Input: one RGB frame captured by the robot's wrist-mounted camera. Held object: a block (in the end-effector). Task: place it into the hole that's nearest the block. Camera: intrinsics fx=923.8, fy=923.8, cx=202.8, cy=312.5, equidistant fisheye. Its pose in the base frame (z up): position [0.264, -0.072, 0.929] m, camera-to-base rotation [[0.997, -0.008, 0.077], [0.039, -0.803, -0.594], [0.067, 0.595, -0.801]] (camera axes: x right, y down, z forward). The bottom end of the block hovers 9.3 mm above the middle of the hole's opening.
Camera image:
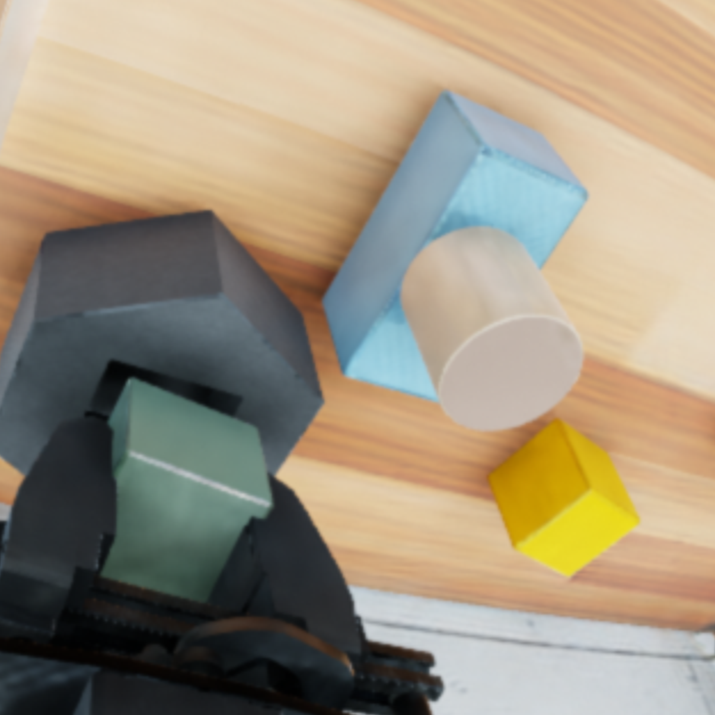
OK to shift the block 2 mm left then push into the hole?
Not yet. Tilt the block's tail end 13° away from the camera, pivoting on its leading end. Roll it 3° counterclockwise, as seen from its tail end. Then make that move, and slide it straight in.

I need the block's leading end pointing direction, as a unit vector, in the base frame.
[0.02, -0.22, -0.97]

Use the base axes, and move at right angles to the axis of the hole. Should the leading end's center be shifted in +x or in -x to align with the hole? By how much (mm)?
-x, 2 mm

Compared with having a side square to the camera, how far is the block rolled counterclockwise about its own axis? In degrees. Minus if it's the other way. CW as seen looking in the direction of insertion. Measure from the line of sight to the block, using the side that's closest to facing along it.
-26

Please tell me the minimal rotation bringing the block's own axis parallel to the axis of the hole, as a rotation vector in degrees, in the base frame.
[13, 1, 0]

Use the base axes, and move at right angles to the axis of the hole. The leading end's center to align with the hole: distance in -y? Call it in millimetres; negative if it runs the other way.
0

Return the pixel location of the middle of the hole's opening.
[152, 427]

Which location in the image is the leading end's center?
[165, 456]

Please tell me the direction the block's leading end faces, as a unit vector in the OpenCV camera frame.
[-0.05, -0.40, 0.91]

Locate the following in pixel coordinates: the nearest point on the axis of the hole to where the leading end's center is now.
[153, 458]

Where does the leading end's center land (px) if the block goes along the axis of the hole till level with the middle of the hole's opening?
[163, 426]
